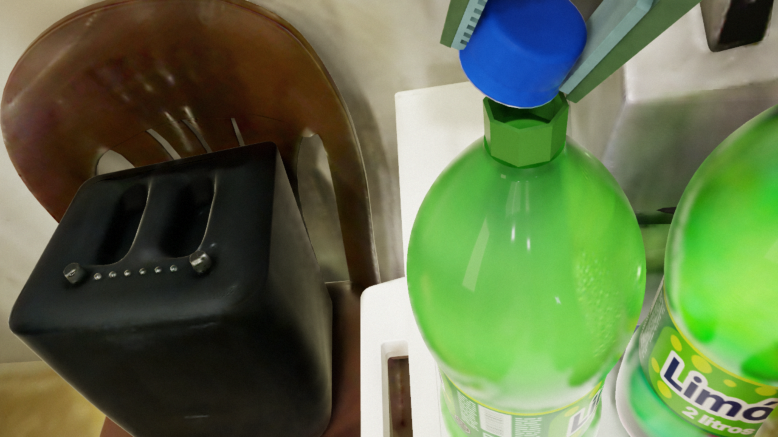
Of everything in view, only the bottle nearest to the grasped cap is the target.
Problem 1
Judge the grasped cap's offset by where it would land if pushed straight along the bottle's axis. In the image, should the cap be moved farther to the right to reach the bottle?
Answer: Yes

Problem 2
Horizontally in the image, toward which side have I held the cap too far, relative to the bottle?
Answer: The left.

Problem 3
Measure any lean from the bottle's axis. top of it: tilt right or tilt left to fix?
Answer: left

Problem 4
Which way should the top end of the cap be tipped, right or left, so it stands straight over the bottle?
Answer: It should be tipped left.

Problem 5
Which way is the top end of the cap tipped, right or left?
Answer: It's tipped right.

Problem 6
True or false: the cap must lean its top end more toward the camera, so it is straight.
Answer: False

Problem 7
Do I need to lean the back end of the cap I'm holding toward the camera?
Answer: No.

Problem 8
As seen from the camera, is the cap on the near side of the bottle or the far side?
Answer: far

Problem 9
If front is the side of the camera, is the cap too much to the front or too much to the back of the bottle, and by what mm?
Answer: Too much to the back, 3 mm.

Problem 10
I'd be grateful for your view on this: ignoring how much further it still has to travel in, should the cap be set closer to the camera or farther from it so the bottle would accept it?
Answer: closer
